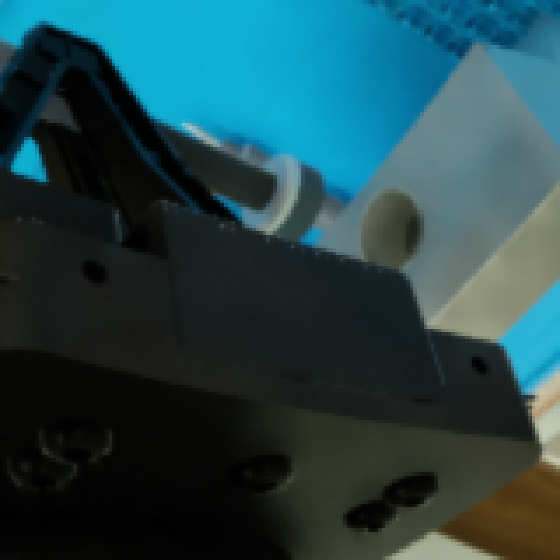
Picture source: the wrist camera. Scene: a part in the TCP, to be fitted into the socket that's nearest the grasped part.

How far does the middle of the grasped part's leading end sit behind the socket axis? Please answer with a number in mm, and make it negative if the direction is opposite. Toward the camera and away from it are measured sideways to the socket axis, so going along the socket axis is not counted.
-4
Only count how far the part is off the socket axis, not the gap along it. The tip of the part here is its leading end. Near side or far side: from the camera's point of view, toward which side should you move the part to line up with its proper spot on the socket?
Far side
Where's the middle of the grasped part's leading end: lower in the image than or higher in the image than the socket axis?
higher
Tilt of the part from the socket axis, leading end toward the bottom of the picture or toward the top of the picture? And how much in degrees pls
down, 14.1°
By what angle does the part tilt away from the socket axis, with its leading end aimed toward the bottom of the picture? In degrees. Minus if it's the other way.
14.1
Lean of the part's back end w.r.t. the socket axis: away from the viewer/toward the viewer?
away
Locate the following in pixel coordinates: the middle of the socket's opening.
[389, 231]
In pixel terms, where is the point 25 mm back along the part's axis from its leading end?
[194, 161]
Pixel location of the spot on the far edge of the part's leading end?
[280, 207]
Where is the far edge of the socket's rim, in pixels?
[360, 228]
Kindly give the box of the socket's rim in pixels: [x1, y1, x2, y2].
[360, 190, 419, 273]
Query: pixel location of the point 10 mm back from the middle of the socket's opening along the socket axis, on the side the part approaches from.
[356, 228]
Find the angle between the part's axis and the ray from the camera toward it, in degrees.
61.8°
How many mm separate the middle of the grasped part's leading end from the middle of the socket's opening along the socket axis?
29 mm
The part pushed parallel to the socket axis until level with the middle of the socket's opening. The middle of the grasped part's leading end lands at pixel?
[404, 221]
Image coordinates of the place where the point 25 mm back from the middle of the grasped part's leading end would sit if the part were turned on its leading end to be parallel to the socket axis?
[196, 193]
